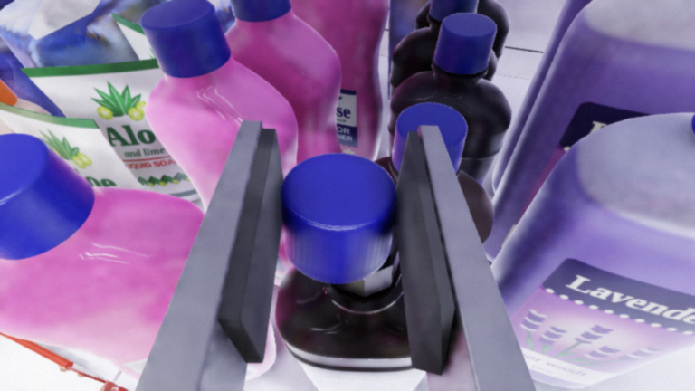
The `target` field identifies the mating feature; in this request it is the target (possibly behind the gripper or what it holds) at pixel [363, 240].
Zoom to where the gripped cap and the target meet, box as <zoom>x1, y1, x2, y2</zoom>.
<zoom>240, 160, 450, 370</zoom>
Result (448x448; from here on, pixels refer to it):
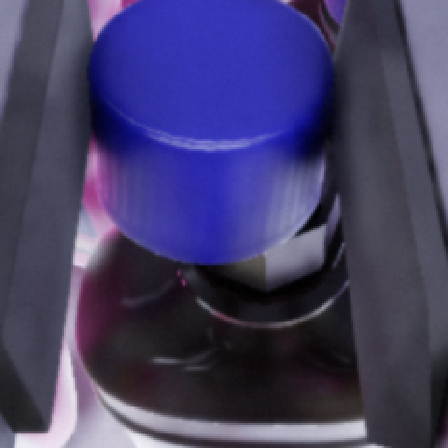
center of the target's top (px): (263, 171)
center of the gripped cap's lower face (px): (209, 166)
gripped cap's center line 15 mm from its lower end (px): (211, 80)
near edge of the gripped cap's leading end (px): (213, 265)
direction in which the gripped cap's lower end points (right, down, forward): [-0.04, 0.73, 0.68]
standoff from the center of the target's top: 10 mm
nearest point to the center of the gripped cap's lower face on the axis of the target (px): (263, 129)
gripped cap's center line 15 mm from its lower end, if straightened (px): (200, 94)
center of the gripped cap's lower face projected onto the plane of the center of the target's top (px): (213, 207)

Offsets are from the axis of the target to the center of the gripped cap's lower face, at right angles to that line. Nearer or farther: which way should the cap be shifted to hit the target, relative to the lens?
Farther

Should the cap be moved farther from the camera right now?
Yes

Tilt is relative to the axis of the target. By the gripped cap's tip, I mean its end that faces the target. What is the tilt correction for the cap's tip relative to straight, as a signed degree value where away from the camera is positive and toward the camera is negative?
+8°

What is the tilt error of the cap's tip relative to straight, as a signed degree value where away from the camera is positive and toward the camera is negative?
-8°

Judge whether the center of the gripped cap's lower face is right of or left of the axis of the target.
left

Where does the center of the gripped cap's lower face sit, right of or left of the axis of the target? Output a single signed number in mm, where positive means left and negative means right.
7

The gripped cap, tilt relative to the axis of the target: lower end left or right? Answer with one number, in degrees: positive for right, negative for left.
-5
